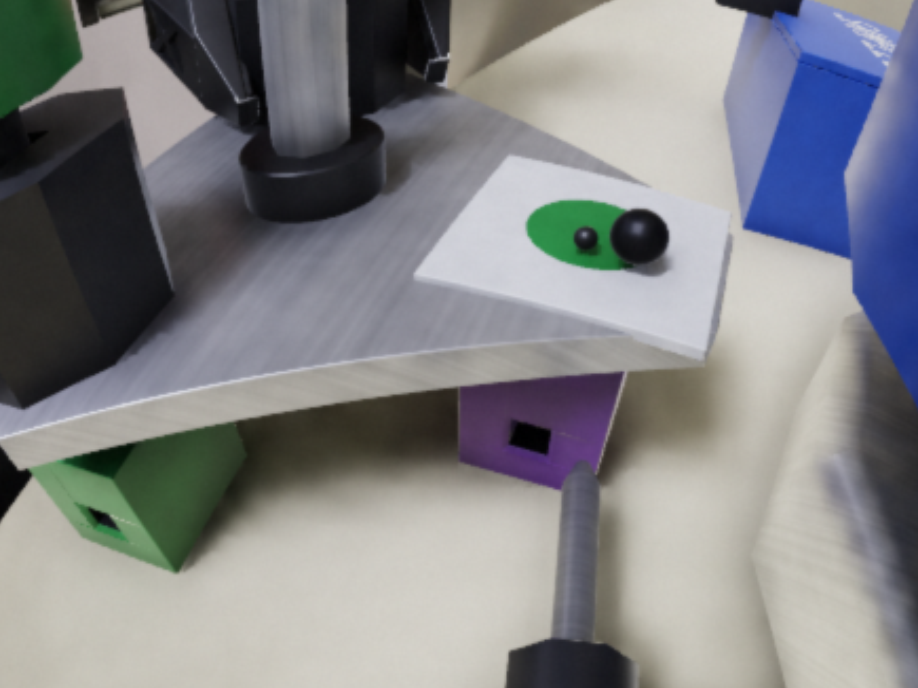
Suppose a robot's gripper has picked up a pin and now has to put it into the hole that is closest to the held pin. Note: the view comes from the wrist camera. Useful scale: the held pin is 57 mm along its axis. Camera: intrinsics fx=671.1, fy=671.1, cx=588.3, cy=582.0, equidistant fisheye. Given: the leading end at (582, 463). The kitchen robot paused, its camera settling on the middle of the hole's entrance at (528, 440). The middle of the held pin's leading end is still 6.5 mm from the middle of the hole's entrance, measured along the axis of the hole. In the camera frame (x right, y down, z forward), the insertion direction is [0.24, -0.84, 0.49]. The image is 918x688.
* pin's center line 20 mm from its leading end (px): (575, 593)
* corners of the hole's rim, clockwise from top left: (509, 420), (550, 431), (546, 458), (507, 448)
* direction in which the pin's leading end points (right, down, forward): [0.04, -0.86, 0.51]
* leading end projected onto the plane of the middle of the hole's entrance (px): (594, 429)
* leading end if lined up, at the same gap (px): (515, 472)
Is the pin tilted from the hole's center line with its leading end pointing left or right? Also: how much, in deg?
11° left
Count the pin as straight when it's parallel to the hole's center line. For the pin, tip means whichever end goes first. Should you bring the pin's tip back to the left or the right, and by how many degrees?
The right, 11°
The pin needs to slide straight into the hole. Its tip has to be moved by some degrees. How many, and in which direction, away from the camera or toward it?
4 degrees, toward the camera.
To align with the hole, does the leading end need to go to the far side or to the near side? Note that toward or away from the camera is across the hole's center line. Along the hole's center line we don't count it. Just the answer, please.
far side
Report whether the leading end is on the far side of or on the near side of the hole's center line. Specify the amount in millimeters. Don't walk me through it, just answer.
7.2 mm to the near side
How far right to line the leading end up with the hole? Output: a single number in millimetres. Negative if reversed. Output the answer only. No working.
-8.3
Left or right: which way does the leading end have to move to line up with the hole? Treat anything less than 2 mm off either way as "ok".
left
